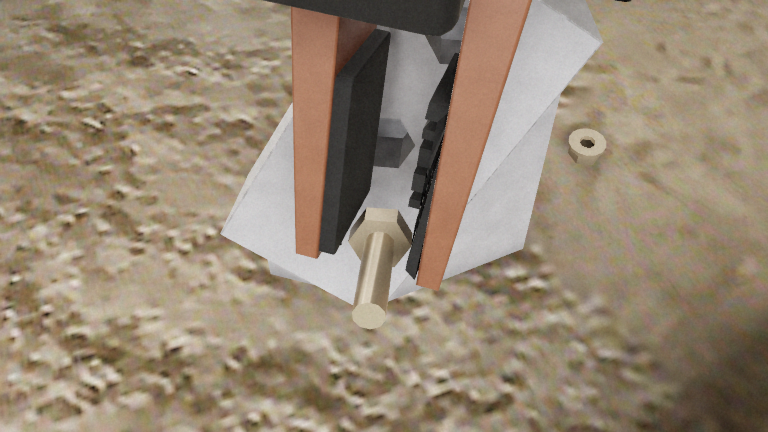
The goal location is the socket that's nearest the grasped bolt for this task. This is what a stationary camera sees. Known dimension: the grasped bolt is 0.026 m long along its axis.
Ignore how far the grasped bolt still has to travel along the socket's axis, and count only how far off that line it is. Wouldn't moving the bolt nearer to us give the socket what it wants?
Yes

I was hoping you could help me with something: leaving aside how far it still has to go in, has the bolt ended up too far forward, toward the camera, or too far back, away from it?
back

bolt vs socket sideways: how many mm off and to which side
2.9 mm, right
